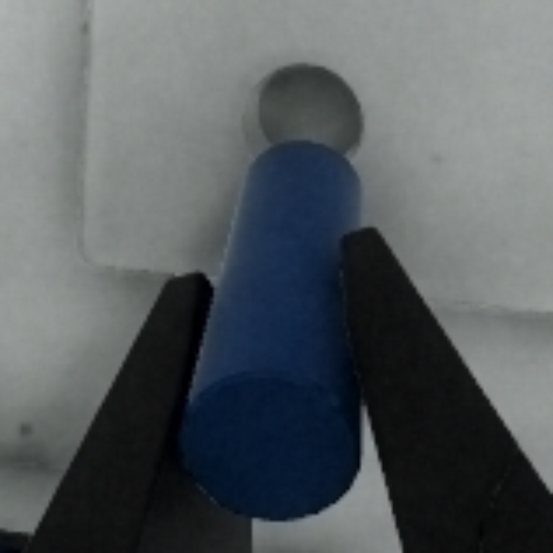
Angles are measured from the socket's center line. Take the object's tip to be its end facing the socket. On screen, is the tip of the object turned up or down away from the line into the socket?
up
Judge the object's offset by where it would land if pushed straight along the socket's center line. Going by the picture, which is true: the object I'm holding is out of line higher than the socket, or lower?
lower
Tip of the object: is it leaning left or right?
Left.
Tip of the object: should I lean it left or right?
Right.
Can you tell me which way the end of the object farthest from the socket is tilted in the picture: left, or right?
Right
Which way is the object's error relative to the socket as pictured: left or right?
Right
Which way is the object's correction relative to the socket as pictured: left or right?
Left
